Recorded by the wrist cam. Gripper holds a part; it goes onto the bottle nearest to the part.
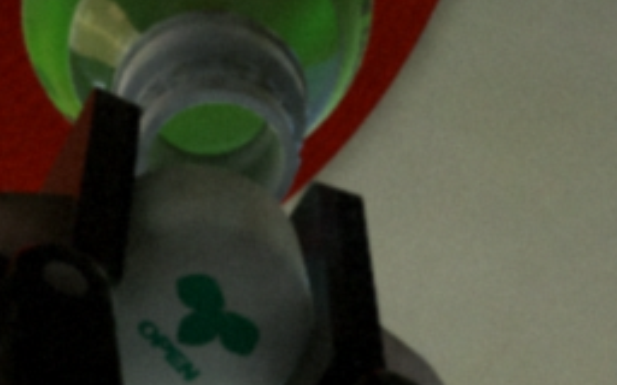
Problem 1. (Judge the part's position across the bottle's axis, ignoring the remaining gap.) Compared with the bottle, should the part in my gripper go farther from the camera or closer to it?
It should go farther from the camera.
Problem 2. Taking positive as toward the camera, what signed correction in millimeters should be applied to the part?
-4.0 mm
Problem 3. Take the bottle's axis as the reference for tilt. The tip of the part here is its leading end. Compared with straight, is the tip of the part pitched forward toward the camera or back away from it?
The tip is pitched back away from the camera.
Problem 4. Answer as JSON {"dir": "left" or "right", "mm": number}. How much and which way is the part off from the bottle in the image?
{"dir": "left", "mm": 5.6}
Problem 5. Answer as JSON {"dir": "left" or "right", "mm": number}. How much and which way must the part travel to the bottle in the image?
{"dir": "right", "mm": 5.6}
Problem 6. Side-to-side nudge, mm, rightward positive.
5.6 mm
